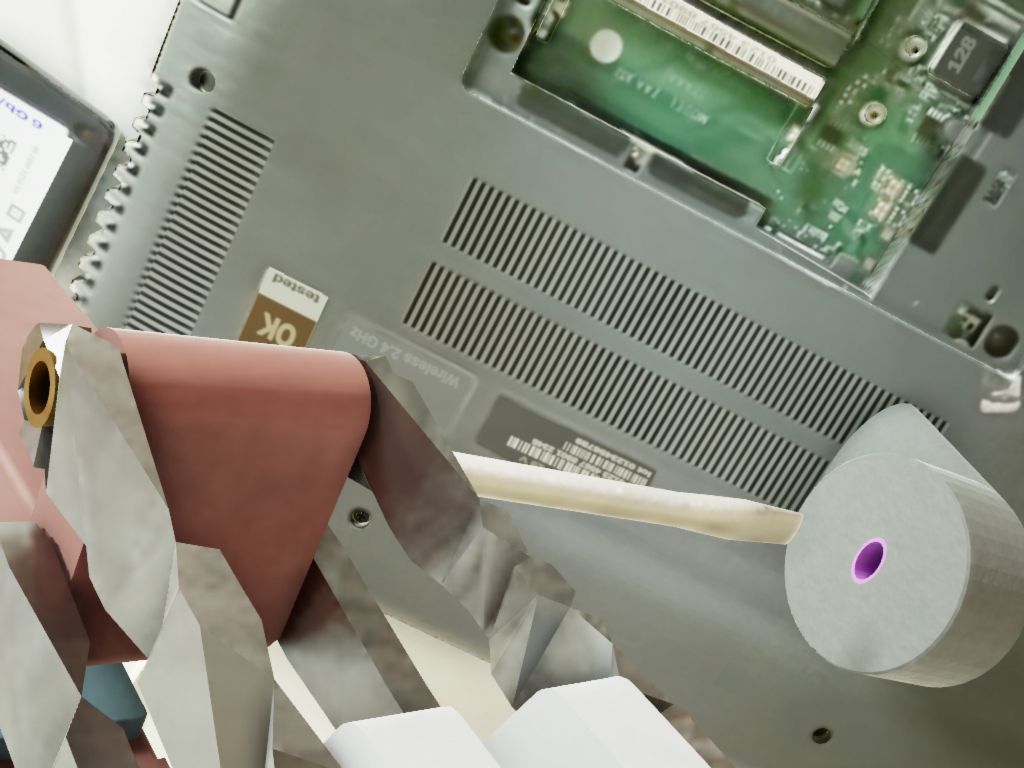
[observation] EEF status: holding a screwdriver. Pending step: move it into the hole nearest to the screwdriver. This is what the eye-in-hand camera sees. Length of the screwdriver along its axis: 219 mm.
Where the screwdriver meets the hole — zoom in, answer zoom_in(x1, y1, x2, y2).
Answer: zoom_in(650, 430, 950, 730)
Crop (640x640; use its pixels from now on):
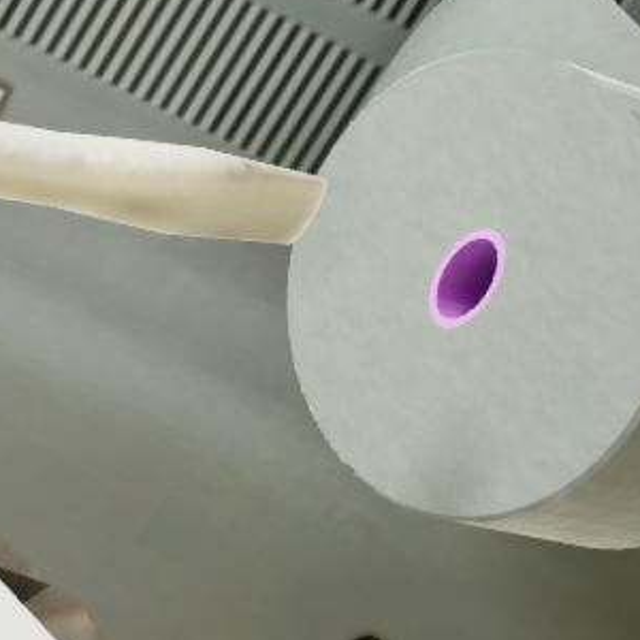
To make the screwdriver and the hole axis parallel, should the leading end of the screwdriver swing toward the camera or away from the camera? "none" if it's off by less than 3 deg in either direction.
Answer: none
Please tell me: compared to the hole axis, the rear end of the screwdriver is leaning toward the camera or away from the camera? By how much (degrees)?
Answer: Toward, 1 deg
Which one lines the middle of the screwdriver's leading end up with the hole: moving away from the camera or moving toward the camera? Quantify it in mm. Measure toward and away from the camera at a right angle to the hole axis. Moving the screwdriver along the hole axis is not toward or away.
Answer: Away, 2.6 mm
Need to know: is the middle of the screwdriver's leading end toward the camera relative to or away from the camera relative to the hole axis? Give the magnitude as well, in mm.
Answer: Toward, 2.6 mm
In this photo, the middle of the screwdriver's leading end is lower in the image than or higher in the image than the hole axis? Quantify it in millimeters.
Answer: Higher, 2.2 mm
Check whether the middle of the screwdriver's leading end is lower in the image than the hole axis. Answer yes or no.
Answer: No
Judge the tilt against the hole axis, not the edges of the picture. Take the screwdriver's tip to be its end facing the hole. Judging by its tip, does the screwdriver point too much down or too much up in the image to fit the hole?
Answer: up
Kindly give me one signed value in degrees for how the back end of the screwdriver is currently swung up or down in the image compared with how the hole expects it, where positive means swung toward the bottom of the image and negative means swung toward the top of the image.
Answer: +5°
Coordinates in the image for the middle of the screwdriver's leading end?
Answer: x=307, y=211
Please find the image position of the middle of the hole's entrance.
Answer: x=466, y=278
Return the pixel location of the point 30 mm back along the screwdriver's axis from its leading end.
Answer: x=74, y=176
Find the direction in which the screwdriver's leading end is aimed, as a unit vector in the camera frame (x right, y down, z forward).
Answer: [0.82, 0.17, 0.54]
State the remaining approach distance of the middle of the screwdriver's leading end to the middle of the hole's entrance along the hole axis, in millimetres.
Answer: 27.7 mm
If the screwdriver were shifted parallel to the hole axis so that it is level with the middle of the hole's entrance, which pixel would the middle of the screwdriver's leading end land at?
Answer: x=492, y=263
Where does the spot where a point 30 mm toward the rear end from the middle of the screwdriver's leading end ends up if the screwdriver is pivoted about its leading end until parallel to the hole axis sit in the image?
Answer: x=79, y=146
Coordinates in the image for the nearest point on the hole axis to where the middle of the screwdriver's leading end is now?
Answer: x=282, y=227
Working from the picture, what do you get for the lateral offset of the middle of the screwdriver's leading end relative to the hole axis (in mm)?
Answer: 3.4 mm
